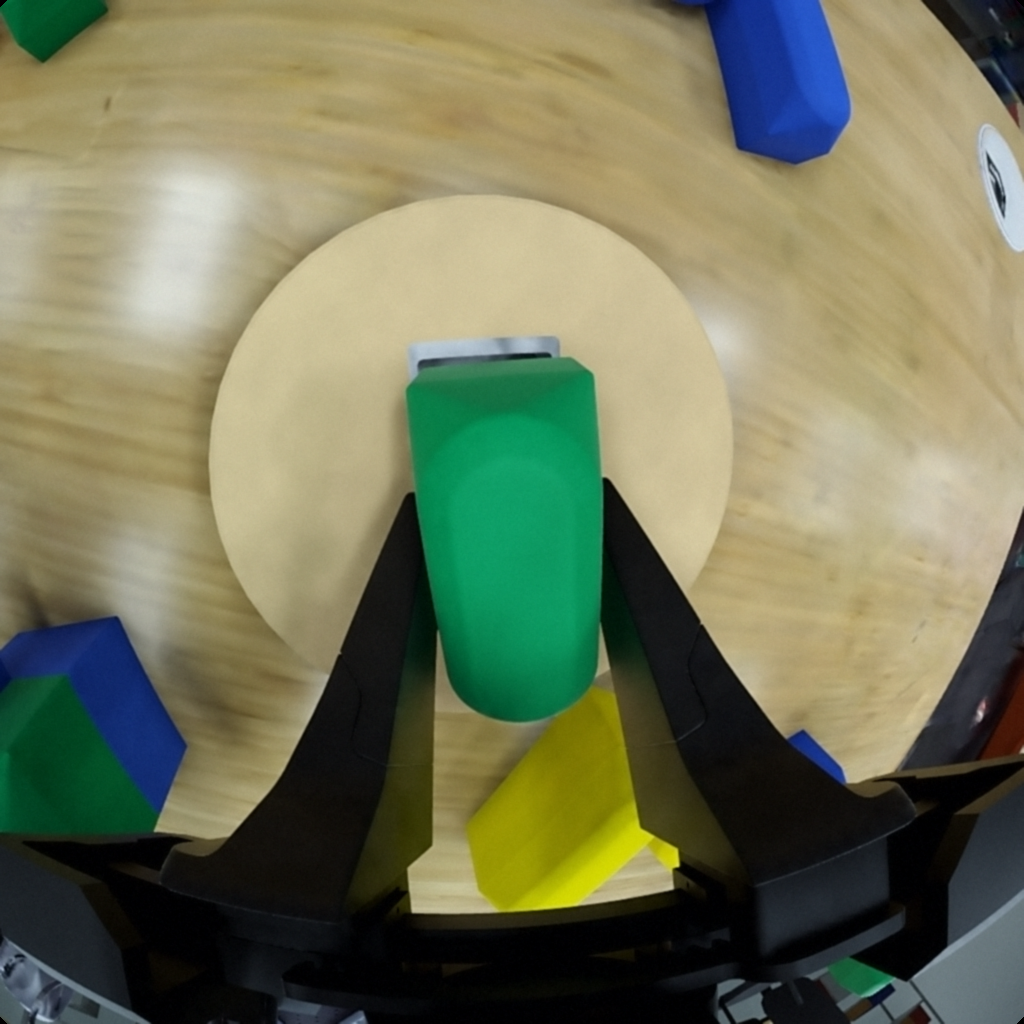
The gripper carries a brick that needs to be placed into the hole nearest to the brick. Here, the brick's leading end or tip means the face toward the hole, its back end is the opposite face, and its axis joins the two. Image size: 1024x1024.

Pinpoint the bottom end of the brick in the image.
(508, 506)

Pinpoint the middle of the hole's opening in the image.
(493, 485)

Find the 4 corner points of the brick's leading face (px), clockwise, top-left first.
(419, 368), (575, 356), (579, 615), (455, 626)

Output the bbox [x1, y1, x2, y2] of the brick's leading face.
[419, 356, 579, 626]

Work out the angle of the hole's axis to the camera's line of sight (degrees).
18°

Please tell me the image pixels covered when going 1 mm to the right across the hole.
3.9

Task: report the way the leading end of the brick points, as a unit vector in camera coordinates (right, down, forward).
[-0.05, -0.42, 0.91]

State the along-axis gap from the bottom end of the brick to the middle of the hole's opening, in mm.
17.6 mm

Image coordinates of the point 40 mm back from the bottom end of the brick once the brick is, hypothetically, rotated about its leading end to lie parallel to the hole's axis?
(563, 584)

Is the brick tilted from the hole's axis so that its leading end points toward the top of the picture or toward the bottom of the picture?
up

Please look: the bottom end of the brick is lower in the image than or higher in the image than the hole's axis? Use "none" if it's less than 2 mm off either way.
none

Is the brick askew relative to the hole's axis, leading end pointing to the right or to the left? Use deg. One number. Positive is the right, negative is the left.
9

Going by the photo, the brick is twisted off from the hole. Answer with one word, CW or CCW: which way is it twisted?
CCW

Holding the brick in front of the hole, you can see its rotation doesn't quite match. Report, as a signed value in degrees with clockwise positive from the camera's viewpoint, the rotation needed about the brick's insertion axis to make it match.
+2 degrees

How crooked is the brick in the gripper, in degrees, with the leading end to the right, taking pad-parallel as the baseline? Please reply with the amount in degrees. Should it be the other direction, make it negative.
0

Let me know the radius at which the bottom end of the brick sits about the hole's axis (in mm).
0.5 mm
